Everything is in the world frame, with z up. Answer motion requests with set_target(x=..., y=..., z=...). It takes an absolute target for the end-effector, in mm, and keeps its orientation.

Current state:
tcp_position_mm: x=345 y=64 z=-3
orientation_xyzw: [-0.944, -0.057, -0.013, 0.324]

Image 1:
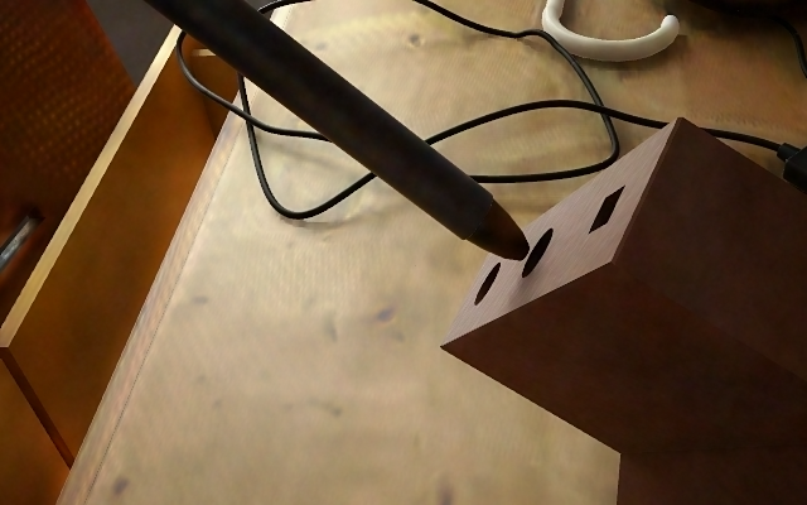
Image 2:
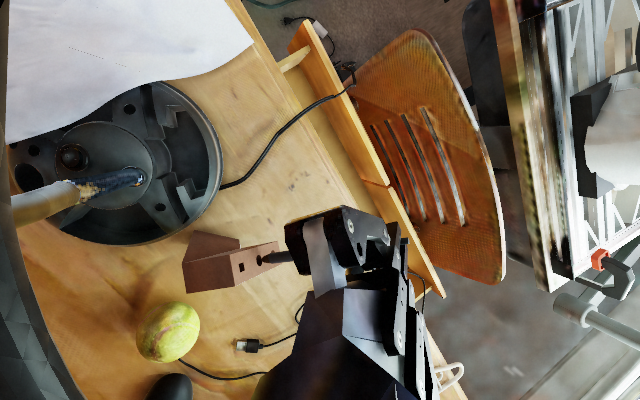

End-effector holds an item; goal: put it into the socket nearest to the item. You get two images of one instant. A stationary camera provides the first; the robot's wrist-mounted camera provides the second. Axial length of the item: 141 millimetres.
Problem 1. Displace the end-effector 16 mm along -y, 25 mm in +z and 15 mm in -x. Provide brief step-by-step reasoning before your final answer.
Now at x=345 y=64 z=-3
Move by x=-15 y=-16 z=25
x: 345 - 15 = 330
y: 64 - 16 = 48
z: -3 + 25 = 22
Answer: set_target(x=330, y=48, z=22)
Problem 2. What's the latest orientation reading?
[-0.944, -0.057, -0.013, 0.324]
